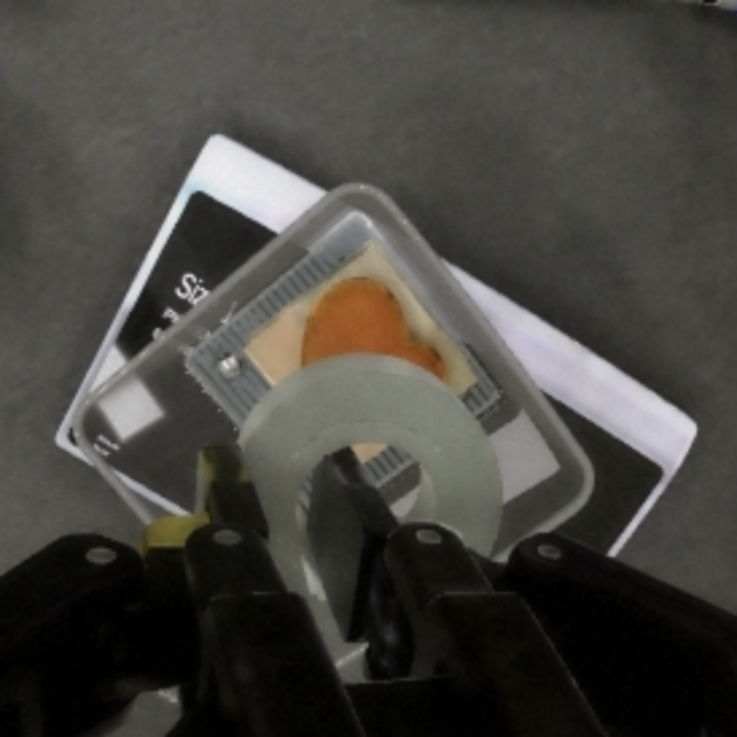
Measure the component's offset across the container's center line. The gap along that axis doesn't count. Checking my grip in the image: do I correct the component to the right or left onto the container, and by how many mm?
Left, 6.1 mm

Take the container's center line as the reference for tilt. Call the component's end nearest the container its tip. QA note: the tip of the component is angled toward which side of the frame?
Left

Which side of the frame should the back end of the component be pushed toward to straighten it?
Left

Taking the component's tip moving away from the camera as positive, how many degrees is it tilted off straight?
3°

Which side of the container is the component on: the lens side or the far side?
the lens side
